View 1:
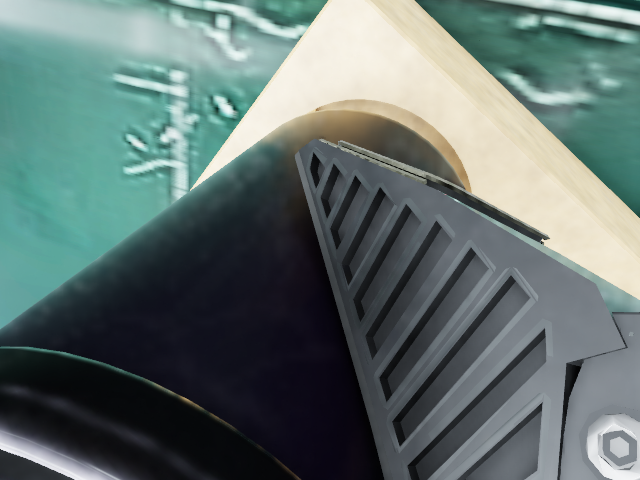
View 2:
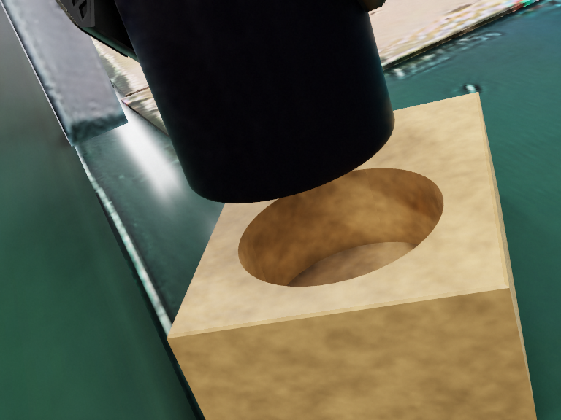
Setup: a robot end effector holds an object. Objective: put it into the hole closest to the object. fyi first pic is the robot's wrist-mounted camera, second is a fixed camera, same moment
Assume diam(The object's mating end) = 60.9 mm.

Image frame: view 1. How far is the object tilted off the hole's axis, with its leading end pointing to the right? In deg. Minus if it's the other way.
0.1
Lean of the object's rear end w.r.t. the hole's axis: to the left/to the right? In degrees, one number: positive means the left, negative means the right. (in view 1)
0.1
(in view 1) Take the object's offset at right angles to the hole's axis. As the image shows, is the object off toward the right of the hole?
Yes
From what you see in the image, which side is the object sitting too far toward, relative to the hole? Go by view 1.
The right
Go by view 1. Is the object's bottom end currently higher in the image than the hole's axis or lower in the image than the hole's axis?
Higher
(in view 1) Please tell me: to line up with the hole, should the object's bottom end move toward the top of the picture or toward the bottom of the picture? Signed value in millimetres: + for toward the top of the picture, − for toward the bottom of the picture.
-5.6
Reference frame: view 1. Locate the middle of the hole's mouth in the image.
(362, 206)
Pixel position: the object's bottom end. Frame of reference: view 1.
(349, 230)
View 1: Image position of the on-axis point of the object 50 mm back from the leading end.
(270, 355)
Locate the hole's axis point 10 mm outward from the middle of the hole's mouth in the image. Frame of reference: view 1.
(354, 220)
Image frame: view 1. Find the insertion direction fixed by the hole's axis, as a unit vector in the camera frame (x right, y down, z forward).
[0.32, -0.44, 0.84]
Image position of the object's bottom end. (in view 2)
(289, 147)
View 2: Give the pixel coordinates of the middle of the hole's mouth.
(337, 221)
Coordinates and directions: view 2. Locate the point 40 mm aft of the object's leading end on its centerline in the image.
(245, 12)
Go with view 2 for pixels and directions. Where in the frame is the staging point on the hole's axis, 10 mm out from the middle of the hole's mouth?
(328, 193)
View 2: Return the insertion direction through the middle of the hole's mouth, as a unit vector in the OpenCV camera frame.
[0.30, 0.84, 0.45]
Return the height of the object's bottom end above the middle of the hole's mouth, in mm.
27.3 mm
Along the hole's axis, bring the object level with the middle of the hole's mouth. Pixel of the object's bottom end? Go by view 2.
(316, 227)
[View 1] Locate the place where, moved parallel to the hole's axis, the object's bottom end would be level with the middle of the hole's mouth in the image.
(374, 190)
